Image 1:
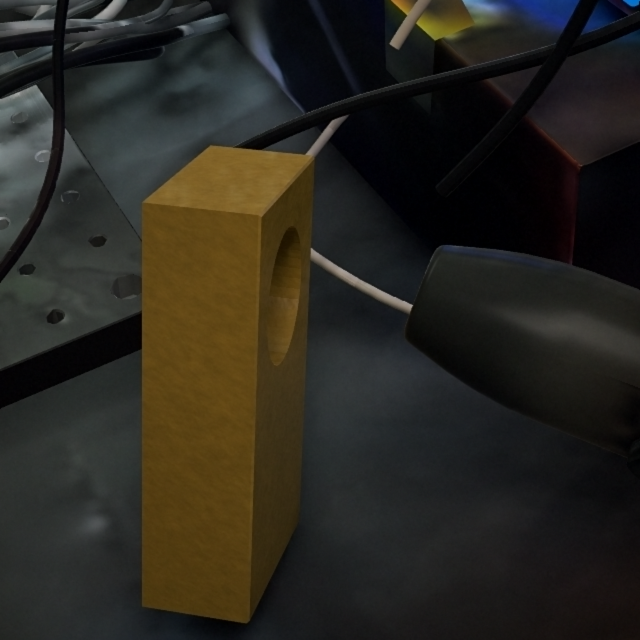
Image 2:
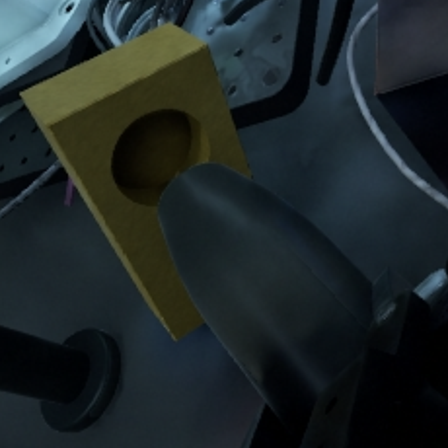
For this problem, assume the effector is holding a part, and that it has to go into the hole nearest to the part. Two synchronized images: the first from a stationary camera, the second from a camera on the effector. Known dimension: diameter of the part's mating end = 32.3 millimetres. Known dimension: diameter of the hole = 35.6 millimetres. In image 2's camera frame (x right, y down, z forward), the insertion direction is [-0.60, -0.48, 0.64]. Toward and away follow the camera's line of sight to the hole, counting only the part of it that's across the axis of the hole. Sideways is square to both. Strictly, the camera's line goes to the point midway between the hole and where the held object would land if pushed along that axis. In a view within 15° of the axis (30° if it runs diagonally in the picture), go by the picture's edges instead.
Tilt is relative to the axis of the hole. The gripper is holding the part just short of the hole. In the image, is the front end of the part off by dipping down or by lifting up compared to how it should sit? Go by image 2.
up
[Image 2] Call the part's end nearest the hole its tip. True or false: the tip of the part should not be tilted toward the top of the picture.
True
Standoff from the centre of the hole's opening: 35 mm
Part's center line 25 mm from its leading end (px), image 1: x=515, y=327
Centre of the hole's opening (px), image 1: x=284, y=295
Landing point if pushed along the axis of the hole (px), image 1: x=282, y=274
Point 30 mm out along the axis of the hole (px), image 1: x=401, y=309
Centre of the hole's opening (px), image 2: x=163, y=159
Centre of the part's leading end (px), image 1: x=419, y=290
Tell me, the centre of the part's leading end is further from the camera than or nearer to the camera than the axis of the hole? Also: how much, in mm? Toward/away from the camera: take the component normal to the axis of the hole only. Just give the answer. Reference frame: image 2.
8 mm nearer
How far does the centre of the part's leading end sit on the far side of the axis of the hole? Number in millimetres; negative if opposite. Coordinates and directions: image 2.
-8
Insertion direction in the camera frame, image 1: [-0.97, -0.12, 0.19]
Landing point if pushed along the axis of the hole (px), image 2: x=144, y=148
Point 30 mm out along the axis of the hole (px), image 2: x=204, y=198
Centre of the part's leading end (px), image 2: x=193, y=194
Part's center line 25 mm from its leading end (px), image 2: x=242, y=250
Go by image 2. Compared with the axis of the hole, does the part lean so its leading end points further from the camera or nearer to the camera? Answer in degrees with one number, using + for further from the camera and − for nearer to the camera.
-15
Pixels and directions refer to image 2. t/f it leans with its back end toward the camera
false
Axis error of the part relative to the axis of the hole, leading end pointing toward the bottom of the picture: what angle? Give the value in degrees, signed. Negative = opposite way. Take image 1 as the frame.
-14
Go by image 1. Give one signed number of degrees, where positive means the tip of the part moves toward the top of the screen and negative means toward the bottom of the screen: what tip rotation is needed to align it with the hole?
-14
